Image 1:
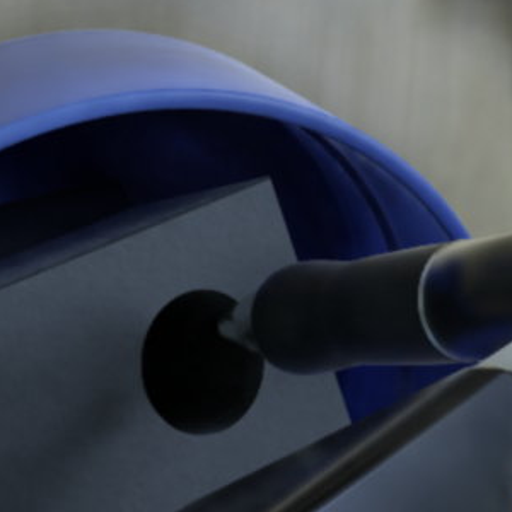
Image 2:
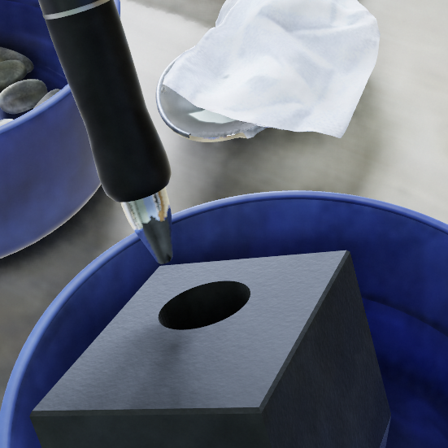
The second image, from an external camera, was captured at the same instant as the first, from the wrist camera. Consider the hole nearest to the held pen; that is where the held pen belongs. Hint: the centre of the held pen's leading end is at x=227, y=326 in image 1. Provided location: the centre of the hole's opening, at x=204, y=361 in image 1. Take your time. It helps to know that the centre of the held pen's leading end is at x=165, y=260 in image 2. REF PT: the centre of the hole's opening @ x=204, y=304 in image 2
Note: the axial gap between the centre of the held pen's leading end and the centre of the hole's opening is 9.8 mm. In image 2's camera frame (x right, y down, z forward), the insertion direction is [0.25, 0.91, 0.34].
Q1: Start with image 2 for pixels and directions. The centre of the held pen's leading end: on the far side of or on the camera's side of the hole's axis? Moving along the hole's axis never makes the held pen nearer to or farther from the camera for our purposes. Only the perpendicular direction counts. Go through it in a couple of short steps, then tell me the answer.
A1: Image 2: leading end at x=165, y=260, hole at x=204, y=304
Image 1: leading end at x=227, y=326, hole at x=204, y=361
Let g be the gap along the axis, d the offset away from image 2's camera, and s the offset to the right in image 2
s ≈ -4.2 mm
In image 2 it looks 9.4 mm out along the axis: 0.91 g + 0.42 d + 0.01 s = 9.4
In image 1 it looks -3.7 mm across the axis (down is positive): -0.77 d + 0.64 s = -3.7
Solving: g = 9.8 mm, d = 1.3 mm
Answer: far side

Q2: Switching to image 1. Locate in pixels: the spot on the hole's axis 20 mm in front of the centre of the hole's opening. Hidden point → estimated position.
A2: x=293, y=354

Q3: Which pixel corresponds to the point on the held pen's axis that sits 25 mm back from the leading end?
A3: x=345, y=313

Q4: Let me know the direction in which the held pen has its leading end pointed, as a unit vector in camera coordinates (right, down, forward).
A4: [-0.59, 0.25, 0.76]

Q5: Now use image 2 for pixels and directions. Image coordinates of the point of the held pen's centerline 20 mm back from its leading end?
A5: x=129, y=156

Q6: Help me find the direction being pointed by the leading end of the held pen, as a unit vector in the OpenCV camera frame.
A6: [0.27, 0.90, 0.35]

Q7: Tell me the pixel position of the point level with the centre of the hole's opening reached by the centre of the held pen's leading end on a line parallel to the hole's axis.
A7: x=180, y=308

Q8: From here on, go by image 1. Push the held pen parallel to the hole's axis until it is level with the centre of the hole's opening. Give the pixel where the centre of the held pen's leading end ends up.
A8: x=186, y=331

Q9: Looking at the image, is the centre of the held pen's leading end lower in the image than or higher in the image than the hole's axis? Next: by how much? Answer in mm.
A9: 3.8 mm higher

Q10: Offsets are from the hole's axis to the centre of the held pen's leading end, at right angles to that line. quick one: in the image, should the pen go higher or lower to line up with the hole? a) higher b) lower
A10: b
